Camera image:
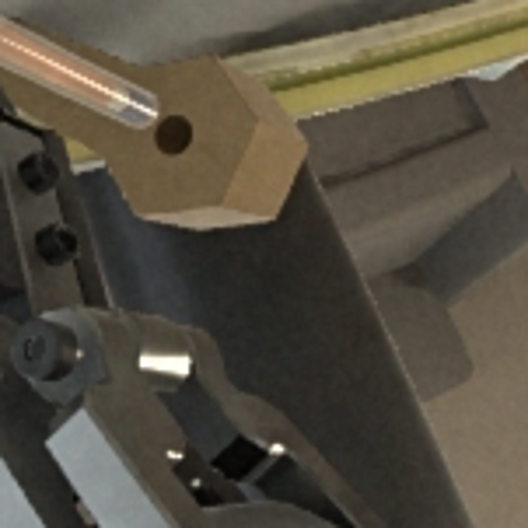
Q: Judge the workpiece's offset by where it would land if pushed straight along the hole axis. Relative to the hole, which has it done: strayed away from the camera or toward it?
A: toward
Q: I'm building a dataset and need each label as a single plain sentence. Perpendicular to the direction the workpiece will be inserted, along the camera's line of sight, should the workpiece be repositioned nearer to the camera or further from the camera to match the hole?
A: It should be repositioned further from the camera.
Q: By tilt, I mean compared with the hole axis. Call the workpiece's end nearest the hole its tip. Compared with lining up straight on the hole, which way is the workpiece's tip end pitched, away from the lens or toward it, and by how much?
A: Toward the lens, 8°
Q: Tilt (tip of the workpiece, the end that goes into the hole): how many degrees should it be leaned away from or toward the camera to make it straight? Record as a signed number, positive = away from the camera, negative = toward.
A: 8°
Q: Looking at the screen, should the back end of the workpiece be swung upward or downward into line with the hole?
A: downward
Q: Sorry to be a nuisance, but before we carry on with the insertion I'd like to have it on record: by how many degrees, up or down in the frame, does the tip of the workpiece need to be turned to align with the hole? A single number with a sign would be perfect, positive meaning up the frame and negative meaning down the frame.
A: +2°
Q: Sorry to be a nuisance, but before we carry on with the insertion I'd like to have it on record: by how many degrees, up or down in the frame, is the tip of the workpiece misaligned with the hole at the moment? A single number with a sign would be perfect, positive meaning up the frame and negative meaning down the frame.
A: -2°
